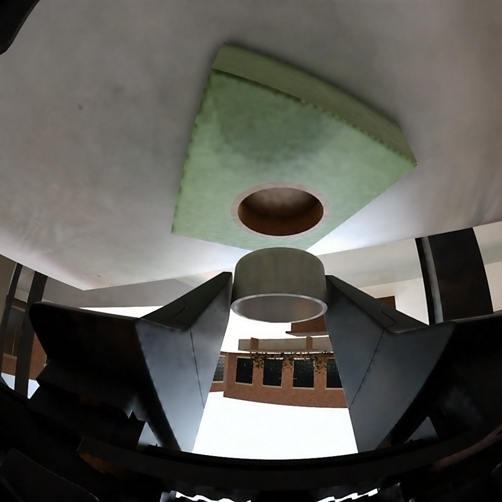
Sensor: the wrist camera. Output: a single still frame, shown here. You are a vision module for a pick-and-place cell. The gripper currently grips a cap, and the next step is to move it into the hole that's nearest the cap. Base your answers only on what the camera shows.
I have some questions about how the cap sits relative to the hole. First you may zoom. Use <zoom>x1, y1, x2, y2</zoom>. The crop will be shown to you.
<zoom>150, 170, 340, 360</zoom>
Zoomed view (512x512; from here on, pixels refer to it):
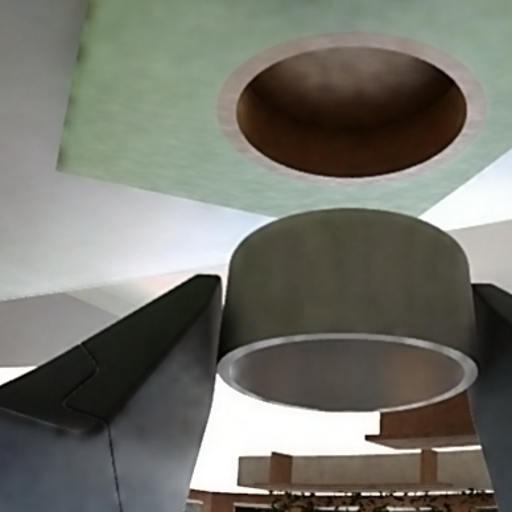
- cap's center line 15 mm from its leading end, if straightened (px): (347, 355)
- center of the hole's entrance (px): (352, 121)
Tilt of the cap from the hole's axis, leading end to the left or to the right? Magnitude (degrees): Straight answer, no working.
0°
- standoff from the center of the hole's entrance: 27 mm
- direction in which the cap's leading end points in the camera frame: [0.07, -0.86, 0.50]
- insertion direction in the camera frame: [0.06, -0.90, 0.42]
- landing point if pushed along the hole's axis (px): (350, 122)
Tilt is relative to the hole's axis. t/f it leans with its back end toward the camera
true
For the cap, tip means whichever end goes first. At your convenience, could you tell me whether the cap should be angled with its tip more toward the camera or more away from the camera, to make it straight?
Toward
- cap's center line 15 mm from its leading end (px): (347, 353)
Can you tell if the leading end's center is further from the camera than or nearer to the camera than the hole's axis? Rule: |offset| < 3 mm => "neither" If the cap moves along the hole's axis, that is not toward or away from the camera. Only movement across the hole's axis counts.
neither
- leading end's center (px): (349, 263)
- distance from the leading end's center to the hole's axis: 0 mm
